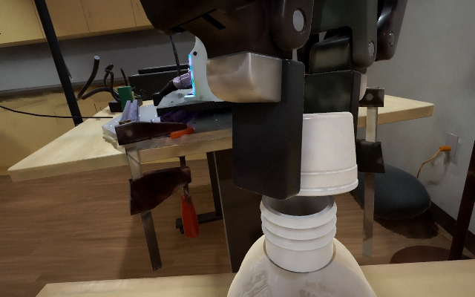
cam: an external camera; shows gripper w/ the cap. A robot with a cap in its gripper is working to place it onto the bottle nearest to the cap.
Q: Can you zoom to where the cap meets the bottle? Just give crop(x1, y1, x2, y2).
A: crop(230, 70, 390, 230)
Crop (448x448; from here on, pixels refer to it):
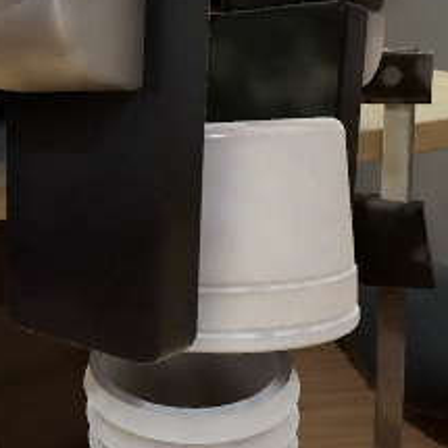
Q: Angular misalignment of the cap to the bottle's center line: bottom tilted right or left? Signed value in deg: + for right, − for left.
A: 0.2
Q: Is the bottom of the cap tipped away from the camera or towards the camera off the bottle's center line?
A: Towards
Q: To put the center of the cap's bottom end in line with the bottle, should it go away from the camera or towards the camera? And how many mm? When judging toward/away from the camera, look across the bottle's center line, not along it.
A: 0.0 mm
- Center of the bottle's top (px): x=187, y=357
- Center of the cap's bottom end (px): x=214, y=315
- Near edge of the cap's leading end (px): x=217, y=354
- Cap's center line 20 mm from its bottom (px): x=209, y=153
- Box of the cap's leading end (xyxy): [82, 288, 359, 354]
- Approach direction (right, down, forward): [0.11, 0.93, 0.34]
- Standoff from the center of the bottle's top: 6.1 mm
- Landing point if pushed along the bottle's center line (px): x=214, y=358
